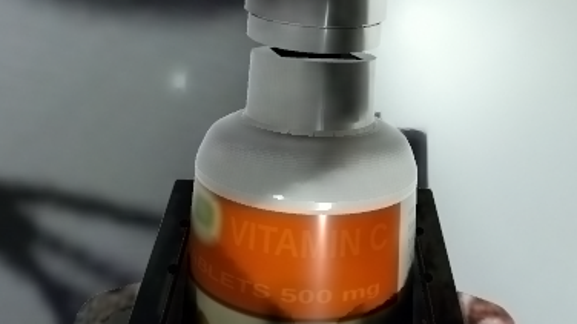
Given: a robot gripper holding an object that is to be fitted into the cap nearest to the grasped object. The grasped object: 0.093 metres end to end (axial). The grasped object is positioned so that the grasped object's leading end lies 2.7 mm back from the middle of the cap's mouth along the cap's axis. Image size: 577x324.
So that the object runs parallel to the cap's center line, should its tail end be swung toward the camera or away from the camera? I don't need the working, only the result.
away
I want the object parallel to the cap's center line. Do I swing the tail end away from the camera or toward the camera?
away
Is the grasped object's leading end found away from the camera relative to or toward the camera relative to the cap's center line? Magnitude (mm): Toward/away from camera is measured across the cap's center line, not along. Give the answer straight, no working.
8.2 mm toward
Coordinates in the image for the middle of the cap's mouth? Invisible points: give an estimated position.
(314, 35)
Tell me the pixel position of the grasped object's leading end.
(313, 53)
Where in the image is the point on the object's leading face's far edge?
(314, 46)
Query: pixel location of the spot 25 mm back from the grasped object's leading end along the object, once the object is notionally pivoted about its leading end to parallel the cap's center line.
(306, 151)
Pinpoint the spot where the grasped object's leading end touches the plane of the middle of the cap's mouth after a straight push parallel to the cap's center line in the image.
(314, 42)
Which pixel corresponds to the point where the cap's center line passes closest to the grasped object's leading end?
(313, 45)
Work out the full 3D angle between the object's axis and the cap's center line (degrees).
8
